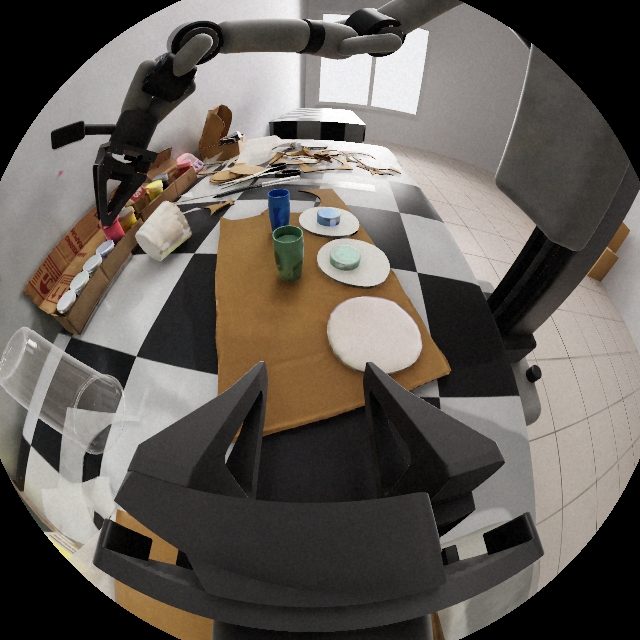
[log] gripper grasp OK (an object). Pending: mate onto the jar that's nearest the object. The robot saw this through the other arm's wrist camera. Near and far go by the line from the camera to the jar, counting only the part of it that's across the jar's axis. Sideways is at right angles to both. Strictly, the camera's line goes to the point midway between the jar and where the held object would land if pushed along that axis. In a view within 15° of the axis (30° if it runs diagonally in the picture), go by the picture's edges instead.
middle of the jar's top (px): [109, 224]
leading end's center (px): [110, 221]
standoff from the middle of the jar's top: 1.5 mm
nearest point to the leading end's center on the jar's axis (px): [109, 223]
